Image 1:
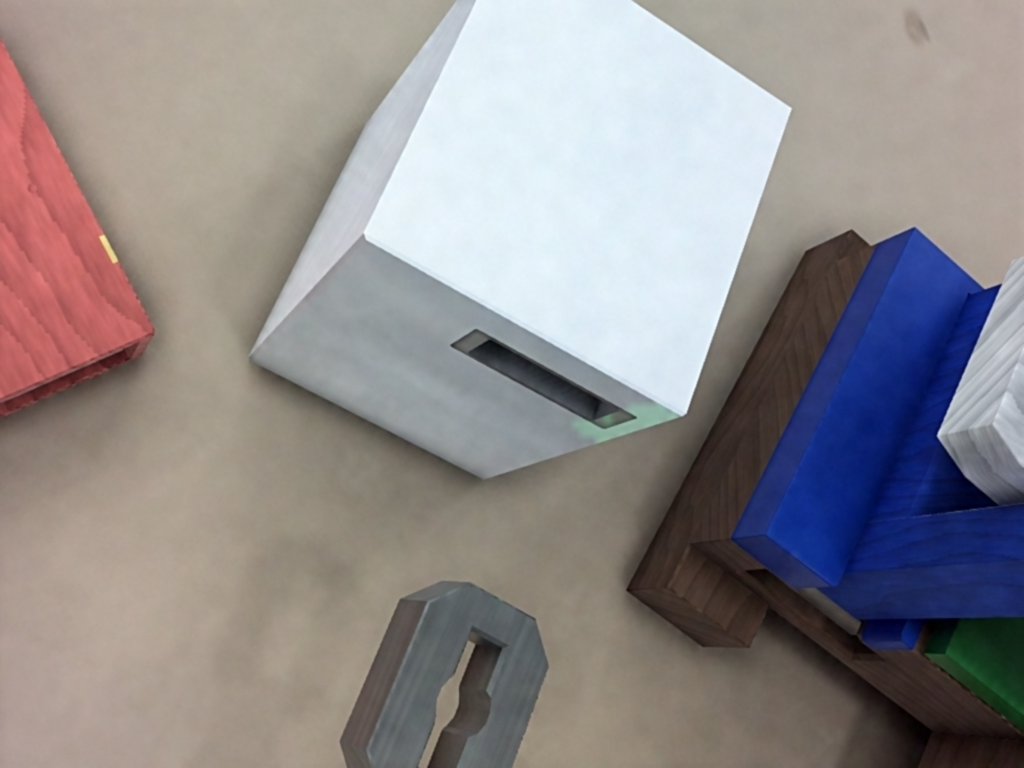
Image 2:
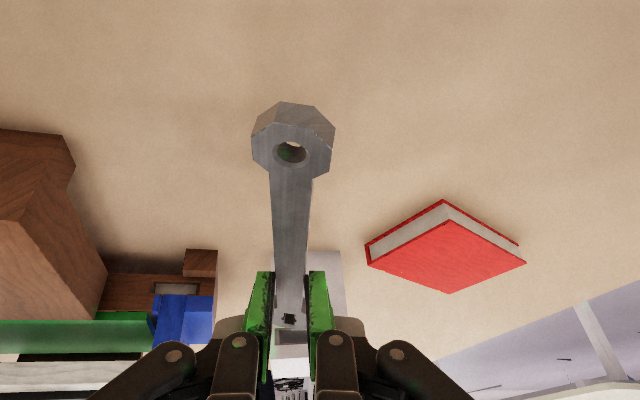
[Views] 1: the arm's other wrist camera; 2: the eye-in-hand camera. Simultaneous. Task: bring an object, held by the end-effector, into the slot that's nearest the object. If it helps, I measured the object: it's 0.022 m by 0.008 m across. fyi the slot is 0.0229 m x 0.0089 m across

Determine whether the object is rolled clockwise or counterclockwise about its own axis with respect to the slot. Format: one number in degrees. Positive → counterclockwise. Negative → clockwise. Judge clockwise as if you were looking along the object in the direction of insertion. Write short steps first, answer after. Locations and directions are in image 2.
Across its leading end, its midline runs from (277, 319) to (303, 323)
Matched to the slot, that would run from (276, 321) to (303, 320)
So it's rolled about 12° clockwise
So: -12
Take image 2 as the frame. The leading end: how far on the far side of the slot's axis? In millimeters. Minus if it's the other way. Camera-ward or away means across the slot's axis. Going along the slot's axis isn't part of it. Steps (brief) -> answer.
Image 2: leading end at (290, 321), slot at (296, 335)
Image 1: leading end at (488, 599), slot at (543, 381)
Let g be the gap along the axis, d the offset away from image 2's camera, and s the offset to the right in image 2
s ≈ -3.9 mm
In image 2 it looks 7.7 mm out along the axis: 0.28 g + 0.96 d + 0.03 s = 7.7
In image 1 it looks 31.1 mm out along the axis: 0.93 g + 0.34 d - 0.13 s = 31.1
Solving: g = 33.5 mm, d = -1.6 mm
So: -1.6
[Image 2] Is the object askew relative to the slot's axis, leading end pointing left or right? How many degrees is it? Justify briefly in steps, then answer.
Leading end at (290, 321)
50 mm back along its center line: (290, 287)
If it were straight, that would be at (289, 285)
The difference has a component of 1.4 px right
At about 2.17 px/mm, that's 1.4 / 2.17 = 0.6 mm
Its tail end leans asin(0.6 / 50) = 1° that way, so its leading end points left
So: 1 degree left
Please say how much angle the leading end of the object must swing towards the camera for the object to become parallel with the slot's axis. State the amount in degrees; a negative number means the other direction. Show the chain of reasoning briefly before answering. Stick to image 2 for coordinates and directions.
Leading end at (290, 321)
50 mm back along its center line: (290, 287)
If it were straight, that would be at (289, 285)
The difference has a component of 1.7 px towards the camera
At about 2.03 px/mm, that's 1.7 / 2.03 = 0.8 mm
Its tail end leans asin(0.8 / 50) = 1° that way, so its leading end points away from the camera
So: 1
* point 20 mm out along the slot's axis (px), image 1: (495, 502)
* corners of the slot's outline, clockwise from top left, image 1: (467, 352), (489, 339), (620, 410), (592, 420)
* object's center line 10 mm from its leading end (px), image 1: (461, 667)
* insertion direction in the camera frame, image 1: [0.35, -0.87, 0.35]
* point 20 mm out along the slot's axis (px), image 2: (296, 325)
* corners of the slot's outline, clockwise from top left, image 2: (278, 329), (313, 327), (314, 341), (278, 343)
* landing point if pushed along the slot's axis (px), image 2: (290, 338)
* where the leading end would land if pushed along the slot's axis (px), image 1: (569, 391)
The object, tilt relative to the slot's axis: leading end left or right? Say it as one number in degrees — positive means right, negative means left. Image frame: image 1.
0
